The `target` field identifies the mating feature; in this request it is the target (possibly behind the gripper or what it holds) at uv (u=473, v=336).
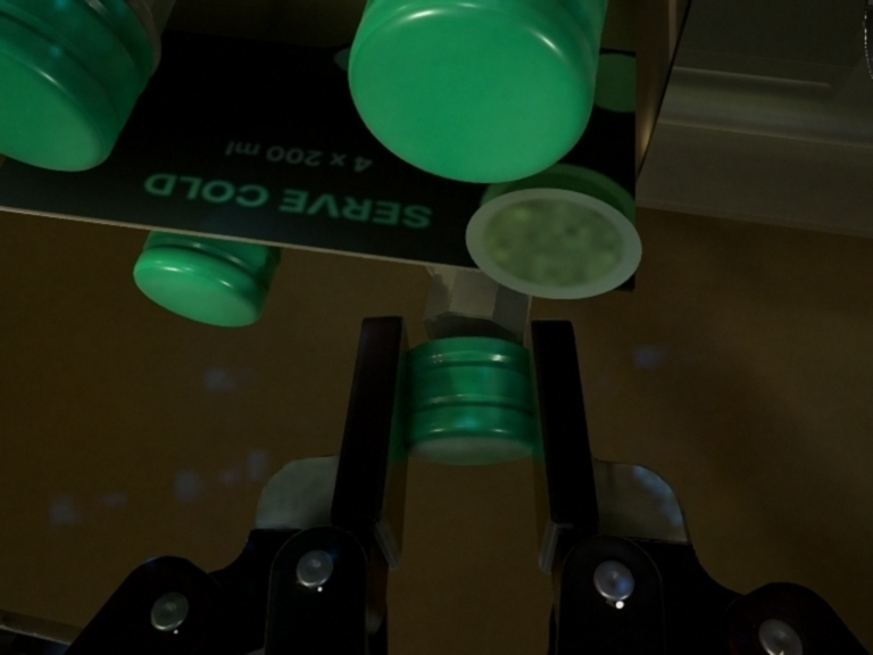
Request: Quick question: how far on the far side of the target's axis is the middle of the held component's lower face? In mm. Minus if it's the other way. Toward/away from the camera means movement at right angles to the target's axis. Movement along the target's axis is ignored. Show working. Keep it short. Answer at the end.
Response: Leading end at (467, 361), target at (473, 336)
Gap along the axis ≈ 5.1 mm
Pushed straight on, it lands at (472, 337)
Its miss has a component of 0.9 px away from the camera
Scale that way ≈ 2.11 px/mm
Offset = 0.9 / 2.11 = 0.4 mm
Final answer: 0.4

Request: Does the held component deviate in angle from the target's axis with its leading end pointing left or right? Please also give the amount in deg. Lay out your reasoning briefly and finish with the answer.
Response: Leading end at (467, 361)
10 mm back along its center line: (467, 412)
If it were straight, that would be at (458, 411)
The difference has a component of 9.3 px right
At about 5.53 px/mm, that's 9.3 / 5.53 = 1.7 mm
Its rear end leans asin(1.7 / 10) = 10° that way, so its leading end points left
Final answer: Left, 10 deg

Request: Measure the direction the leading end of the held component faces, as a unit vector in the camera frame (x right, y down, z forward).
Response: [0.02, -0.91, 0.41]
